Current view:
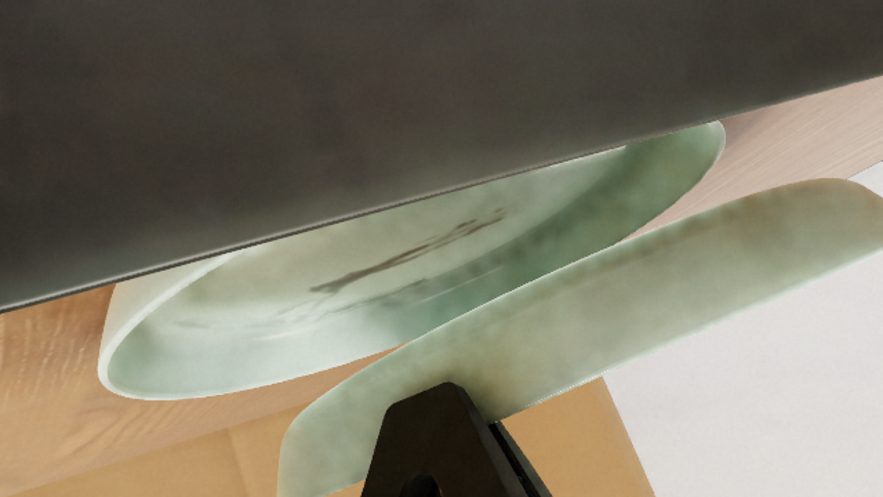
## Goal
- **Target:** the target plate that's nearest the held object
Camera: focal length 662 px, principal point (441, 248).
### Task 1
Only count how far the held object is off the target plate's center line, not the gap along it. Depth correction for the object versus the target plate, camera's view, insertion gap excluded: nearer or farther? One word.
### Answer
nearer
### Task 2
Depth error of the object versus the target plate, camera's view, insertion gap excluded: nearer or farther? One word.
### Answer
farther
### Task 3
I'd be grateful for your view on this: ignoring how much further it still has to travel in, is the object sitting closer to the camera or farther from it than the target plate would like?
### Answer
farther
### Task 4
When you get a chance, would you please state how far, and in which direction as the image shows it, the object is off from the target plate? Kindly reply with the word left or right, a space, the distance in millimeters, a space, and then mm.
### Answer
right 30.7 mm
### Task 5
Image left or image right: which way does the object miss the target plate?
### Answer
Image right
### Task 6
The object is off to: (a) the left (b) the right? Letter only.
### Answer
b
